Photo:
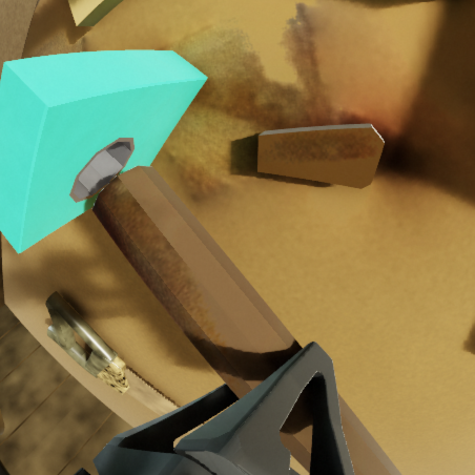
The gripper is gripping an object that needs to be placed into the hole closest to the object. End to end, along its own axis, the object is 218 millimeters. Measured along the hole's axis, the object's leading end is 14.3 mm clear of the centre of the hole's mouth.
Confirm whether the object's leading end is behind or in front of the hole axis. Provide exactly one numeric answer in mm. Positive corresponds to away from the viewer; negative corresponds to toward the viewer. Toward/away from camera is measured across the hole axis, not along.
2

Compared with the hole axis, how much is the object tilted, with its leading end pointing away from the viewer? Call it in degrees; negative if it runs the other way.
9.5

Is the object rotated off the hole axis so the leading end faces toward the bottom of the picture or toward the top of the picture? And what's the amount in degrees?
Up, 6.9 deg

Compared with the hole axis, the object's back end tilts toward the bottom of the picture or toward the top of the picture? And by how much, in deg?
Down, 6.9 deg
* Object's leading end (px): (123, 191)
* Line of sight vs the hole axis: 68.9 deg
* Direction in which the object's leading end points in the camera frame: [-0.62, -0.76, 0.21]
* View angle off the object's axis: 65.2 deg
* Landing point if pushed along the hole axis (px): (104, 171)
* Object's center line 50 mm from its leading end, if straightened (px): (200, 266)
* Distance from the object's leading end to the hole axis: 2 mm
